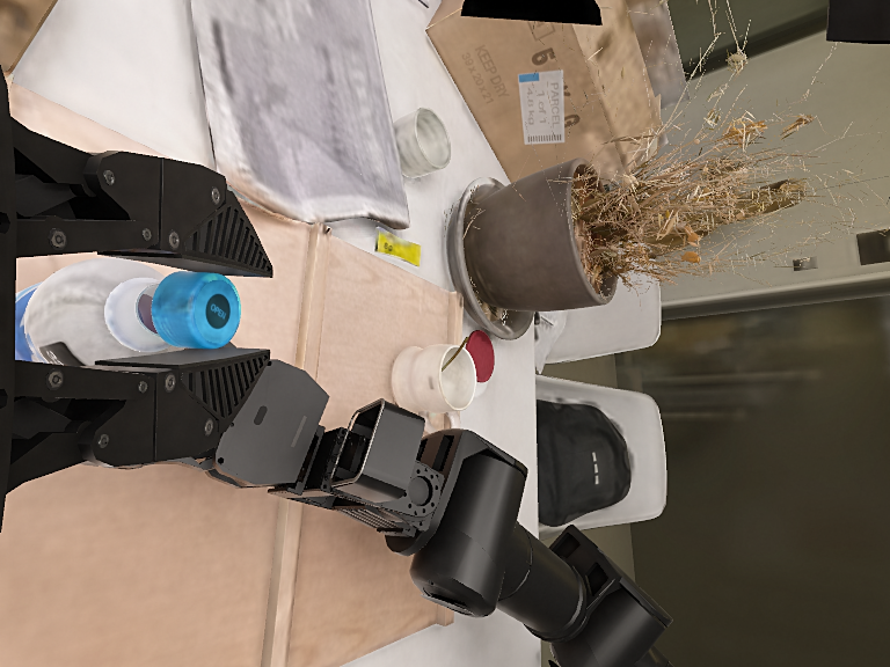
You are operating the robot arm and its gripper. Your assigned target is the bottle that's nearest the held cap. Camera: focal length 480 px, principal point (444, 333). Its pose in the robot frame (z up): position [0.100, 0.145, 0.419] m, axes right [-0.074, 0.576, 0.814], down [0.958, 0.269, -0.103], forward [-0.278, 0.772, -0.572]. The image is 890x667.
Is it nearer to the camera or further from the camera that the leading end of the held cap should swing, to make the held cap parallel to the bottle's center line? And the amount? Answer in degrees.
18 deg further
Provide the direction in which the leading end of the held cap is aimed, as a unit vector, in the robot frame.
[-0.05, -0.39, -0.92]
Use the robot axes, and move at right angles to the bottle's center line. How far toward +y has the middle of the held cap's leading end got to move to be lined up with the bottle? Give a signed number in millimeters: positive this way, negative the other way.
0
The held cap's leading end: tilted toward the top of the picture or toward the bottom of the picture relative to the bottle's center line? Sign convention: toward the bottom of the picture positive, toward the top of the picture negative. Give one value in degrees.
-15
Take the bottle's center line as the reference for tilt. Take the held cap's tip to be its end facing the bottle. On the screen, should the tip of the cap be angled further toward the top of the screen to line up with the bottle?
No
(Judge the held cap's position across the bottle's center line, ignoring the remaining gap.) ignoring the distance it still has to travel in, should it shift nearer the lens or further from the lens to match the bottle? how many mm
further from the lens, 1 mm
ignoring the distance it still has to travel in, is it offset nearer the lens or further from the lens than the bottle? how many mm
nearer the lens, 1 mm
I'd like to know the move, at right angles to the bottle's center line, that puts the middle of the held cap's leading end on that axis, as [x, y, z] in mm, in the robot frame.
[-1.9, 0.3, 0.0]
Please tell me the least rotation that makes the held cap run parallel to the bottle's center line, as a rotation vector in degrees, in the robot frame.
[23, -3, 0]
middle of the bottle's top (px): (165, 310)
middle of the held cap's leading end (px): (182, 309)
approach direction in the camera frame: [-0.81, 0.10, 0.57]
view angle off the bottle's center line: 26 deg
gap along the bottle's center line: 16 mm
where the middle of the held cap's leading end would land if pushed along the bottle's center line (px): (163, 314)
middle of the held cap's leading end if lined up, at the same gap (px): (184, 305)
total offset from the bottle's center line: 2 mm
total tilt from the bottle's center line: 23 deg
